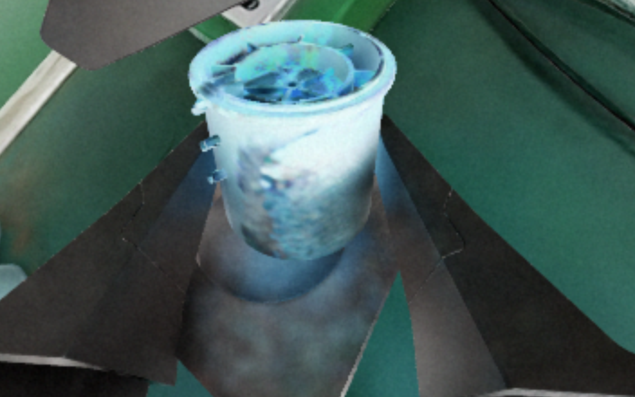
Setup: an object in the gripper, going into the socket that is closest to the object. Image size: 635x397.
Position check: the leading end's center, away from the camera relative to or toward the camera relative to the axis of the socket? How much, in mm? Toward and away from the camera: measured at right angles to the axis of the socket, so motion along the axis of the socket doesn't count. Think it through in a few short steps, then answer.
Leading end at (296, 192), socket at (269, 213)
Gap along the axis ≈ 5.4 mm
Pushed straight in, it lands at (296, 200)
Its miss has a component of 11.4 px away from the camera
Scale that way ≈ 2.61 px/mm
Offset = 11.4 / 2.61 = 4.4 mm
So: away, 4.4 mm
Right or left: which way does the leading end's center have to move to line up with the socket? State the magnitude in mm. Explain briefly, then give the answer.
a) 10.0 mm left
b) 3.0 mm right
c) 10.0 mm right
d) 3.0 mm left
Leading end at (296, 192), socket at (269, 213)
Gap along the axis ≈ 5.4 mm
Pushed straight in, it lands at (296, 200)
Its miss has a component of 27.9 px right
Scale that way ≈ 2.78 px/mm
Offset = 27.9 / 2.78 = 10.0 mm
So: a
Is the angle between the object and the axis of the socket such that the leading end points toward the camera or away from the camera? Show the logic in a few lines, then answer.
Leading end at (296, 192)
50 mm back along its center line: (291, 69)
If it were straight, that would be at (298, 90)
The difference has a component of 23.8 px away from the camera
At about 2.49 px/mm, that's 23.8 / 2.49 = 9.6 mm
Its rear end leans asin(9.6 / 50) = 11° that way, so its leading end points toward the camera
So: toward
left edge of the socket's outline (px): (190, 216)
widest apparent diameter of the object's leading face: 146 px
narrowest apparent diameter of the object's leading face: 117 px
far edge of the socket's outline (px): (269, 148)
